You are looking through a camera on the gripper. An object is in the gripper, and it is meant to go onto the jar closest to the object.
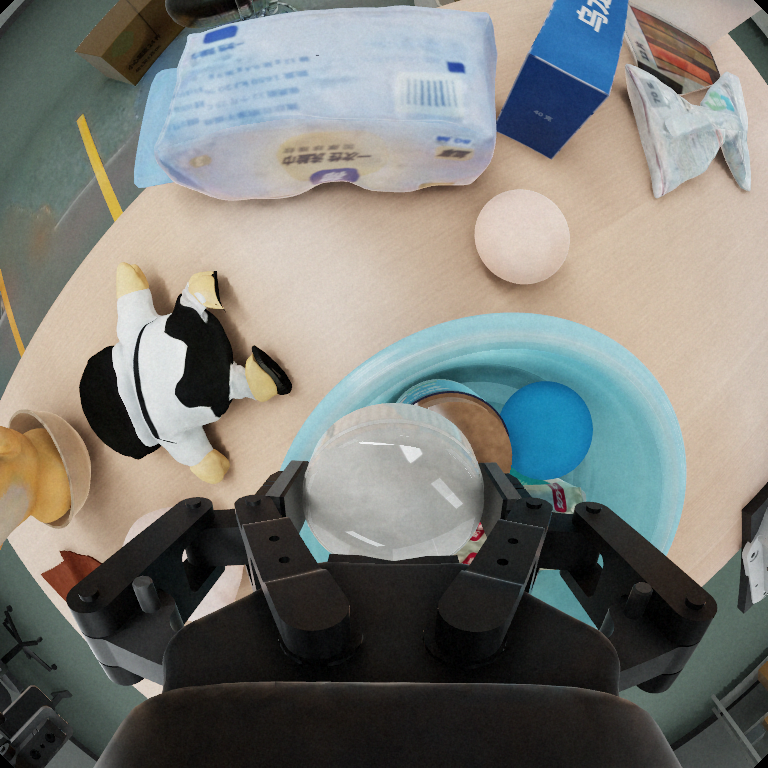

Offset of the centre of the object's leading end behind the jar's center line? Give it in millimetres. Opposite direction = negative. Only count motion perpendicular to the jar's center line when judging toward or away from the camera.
-9.0
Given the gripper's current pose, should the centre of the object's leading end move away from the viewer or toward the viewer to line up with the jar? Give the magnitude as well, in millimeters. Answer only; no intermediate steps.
Away, 9.0 mm
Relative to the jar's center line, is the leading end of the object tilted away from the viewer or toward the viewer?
Toward
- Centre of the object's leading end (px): [393, 480]
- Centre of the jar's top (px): [452, 463]
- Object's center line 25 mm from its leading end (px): [393, 518]
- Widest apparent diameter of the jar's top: 125 px
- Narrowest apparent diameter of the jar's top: 114 px
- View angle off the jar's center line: 21.9°
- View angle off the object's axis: 34.1°
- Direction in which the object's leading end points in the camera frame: [0.02, -0.33, 0.94]
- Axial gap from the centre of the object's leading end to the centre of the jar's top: 28.5 mm
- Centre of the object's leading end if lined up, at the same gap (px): [461, 486]
